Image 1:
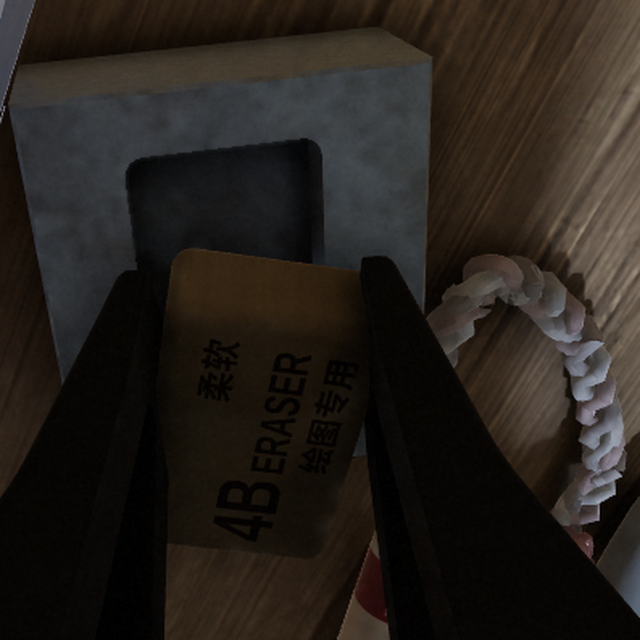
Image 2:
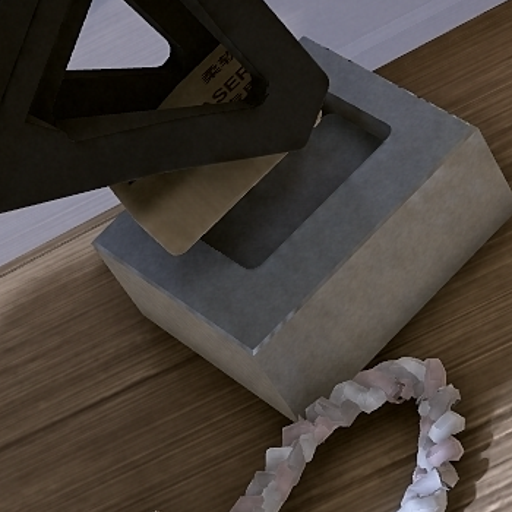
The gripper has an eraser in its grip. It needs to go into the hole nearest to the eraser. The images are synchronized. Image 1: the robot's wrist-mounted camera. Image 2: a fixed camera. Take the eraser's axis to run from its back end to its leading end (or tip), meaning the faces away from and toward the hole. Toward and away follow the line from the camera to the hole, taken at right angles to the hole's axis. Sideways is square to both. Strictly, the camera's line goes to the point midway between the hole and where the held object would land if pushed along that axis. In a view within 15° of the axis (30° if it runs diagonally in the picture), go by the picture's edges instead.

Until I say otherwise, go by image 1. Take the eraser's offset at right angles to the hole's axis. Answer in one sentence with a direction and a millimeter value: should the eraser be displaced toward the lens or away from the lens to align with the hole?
It should be displaced 7.6 mm toward the lens.
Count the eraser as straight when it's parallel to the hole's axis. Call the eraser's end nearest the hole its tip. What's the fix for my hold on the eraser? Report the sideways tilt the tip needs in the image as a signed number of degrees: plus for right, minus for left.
-12°
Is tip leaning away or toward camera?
toward
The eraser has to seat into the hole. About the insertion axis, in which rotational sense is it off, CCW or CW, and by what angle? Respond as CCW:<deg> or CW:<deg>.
CW:12
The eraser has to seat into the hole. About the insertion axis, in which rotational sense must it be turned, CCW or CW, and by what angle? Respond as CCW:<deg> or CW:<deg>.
CCW:12
